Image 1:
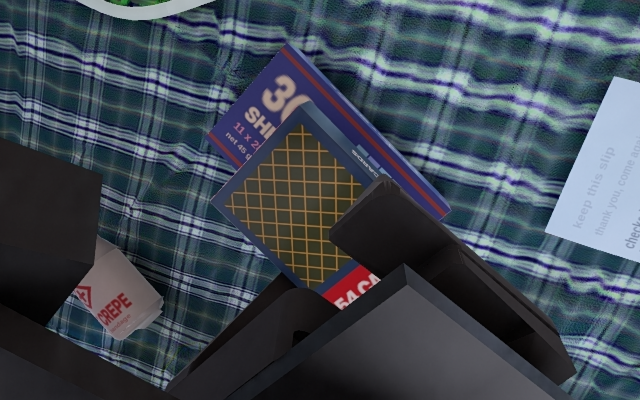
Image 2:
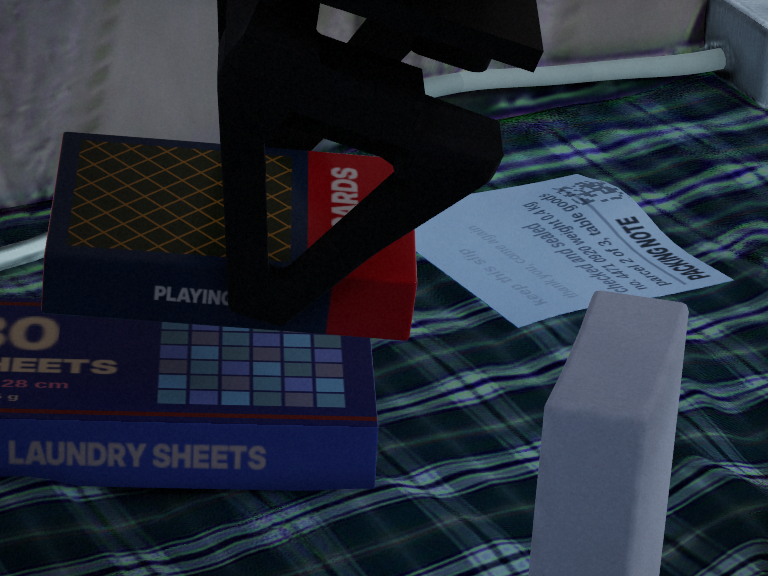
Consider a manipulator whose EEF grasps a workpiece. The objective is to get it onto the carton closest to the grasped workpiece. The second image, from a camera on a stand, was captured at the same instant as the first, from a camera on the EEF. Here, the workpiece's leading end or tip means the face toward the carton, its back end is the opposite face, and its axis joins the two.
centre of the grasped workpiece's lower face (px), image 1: (337, 218)
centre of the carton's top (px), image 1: (322, 173)
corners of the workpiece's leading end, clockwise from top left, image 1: (309, 98), (458, 250), (360, 321), (226, 188)
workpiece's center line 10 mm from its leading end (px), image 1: (332, 226)
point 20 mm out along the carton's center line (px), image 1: (314, 179)
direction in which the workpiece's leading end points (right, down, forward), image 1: [0.24, -0.33, 0.91]
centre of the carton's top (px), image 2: (149, 358)
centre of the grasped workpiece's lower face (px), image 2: (228, 263)
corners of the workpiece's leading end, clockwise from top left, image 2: (58, 189), (403, 215), (410, 343), (40, 315)
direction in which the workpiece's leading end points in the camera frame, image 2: [-0.10, 0.83, 0.54]
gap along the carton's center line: 29 mm
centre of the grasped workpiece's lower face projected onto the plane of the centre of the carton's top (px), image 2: (225, 364)
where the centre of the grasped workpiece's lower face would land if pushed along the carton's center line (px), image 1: (345, 203)
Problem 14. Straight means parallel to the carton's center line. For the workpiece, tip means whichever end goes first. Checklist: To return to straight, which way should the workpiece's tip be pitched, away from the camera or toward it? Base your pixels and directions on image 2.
The tip should be pitched 7° toward the camera.
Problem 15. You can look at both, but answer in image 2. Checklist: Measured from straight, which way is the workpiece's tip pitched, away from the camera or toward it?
The tip is pitched 7° away from the camera.
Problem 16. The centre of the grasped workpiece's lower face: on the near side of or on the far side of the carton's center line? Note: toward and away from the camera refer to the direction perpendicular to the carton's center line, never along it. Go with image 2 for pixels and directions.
near side
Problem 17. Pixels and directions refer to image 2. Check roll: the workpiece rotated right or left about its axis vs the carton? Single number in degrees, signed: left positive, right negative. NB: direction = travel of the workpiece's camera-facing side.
1
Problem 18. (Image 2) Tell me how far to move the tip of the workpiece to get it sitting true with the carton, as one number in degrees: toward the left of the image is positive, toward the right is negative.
-3°
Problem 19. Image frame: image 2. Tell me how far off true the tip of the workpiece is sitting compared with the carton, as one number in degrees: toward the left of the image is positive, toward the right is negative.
3°
